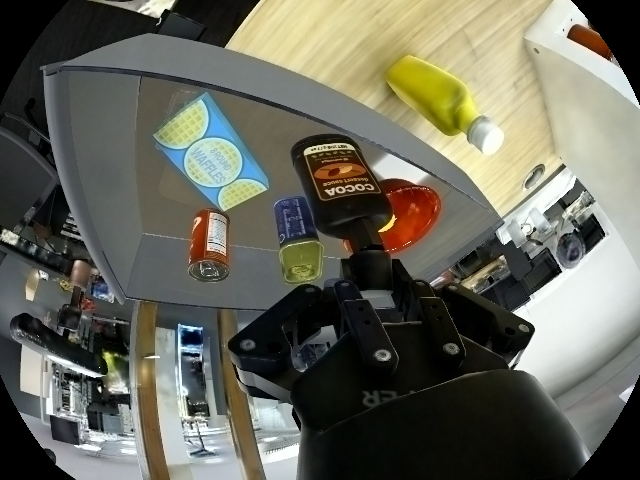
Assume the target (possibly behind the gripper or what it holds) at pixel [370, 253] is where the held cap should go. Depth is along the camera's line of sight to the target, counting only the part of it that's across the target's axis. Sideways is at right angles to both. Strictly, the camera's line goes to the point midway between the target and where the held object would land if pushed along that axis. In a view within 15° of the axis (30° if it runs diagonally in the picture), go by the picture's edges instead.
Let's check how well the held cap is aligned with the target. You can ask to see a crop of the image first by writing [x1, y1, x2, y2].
[320, 220, 420, 320]
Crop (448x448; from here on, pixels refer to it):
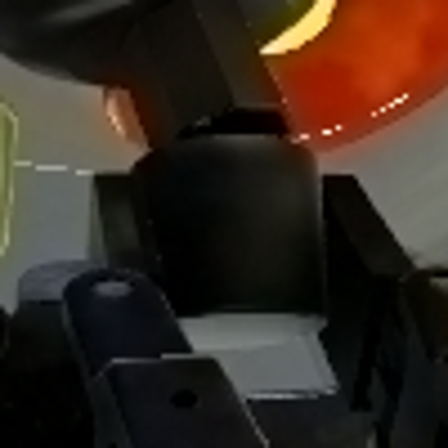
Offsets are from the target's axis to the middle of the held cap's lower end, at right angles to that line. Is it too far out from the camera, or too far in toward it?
Too far in toward the camera, 5.7 mm.
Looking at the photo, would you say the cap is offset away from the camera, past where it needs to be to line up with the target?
No
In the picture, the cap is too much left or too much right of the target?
Too much left
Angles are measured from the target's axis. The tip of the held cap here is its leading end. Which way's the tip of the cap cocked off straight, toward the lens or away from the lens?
Toward
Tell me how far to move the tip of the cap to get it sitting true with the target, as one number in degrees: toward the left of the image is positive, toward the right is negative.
18°
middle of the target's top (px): (228,148)
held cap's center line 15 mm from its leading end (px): (228,260)
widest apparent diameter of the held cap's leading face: 189 px
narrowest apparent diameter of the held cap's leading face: 65 px
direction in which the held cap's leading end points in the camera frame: [0.03, -0.91, 0.41]
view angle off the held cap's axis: 70°
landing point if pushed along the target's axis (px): (211,136)
